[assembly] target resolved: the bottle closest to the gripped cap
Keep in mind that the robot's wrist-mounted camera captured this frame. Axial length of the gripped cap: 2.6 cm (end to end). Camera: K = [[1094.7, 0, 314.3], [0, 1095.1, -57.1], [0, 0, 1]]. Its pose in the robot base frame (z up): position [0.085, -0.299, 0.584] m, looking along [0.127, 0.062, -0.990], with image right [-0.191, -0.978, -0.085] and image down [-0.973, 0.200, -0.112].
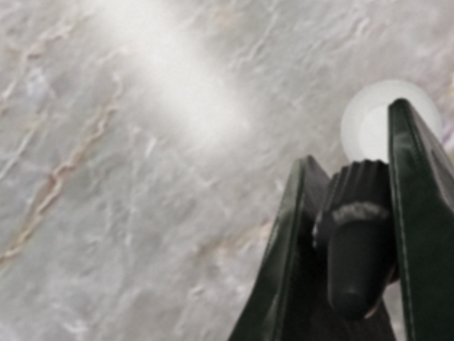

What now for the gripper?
Swing the gripped cap's rear end 5° right and 24° up in the image, pivoting on its leading end. Move the gripped cap 2 mm right and 8 mm up in the image. Then push it straight on.
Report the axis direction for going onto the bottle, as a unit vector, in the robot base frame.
[0.00, 0.00, -1.00]
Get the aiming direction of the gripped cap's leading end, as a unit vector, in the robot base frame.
[0.38, -0.17, -0.91]
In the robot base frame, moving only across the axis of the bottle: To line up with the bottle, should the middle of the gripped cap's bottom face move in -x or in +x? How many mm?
+x, 7 mm
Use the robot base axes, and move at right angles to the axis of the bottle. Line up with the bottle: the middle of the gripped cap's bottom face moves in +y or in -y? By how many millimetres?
-y, 3 mm
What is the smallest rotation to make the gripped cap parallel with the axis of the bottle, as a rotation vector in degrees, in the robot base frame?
[10, 23, 0]
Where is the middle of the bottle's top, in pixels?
x=390, y=136
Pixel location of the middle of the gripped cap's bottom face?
x=373, y=203
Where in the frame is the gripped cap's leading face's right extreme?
x=424, y=206
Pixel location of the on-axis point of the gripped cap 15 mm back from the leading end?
x=361, y=260
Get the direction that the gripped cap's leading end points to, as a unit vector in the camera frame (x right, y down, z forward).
[0.17, -0.30, 0.94]
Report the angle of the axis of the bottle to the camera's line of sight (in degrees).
4°
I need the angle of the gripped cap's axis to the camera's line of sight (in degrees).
32°
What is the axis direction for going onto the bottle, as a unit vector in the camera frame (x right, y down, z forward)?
[0.09, 0.11, 0.99]
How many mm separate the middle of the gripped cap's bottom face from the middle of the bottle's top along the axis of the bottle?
Hard to tell from nearly end-on: about 28 to 50 mm. A side view would help.
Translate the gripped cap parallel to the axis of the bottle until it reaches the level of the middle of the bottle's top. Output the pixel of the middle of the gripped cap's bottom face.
x=380, y=179
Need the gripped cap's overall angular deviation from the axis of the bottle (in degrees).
25°
